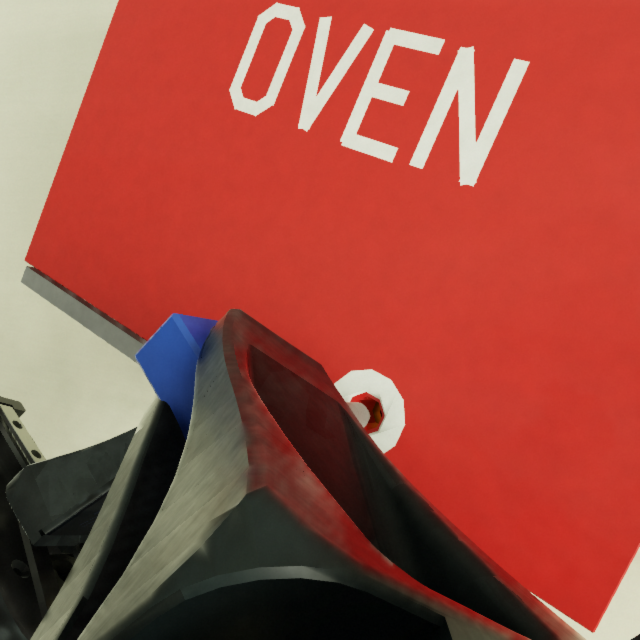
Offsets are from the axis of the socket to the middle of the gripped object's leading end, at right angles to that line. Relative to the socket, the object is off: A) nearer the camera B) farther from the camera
A
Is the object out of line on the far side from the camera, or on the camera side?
On the camera side, 2 mm.
